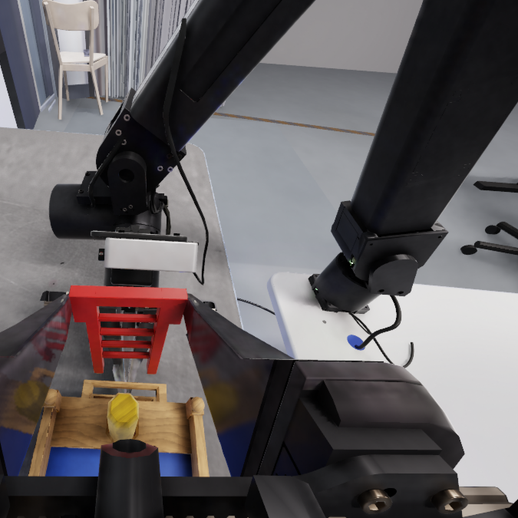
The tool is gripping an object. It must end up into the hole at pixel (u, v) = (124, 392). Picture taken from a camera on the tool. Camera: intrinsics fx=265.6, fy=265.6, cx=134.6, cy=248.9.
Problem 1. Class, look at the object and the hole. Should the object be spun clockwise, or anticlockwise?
clockwise

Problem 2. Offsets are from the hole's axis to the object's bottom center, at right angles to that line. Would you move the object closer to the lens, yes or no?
Yes

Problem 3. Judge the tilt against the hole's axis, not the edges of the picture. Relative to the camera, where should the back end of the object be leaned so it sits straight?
Toward the camera

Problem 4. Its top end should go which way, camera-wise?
Toward the camera.
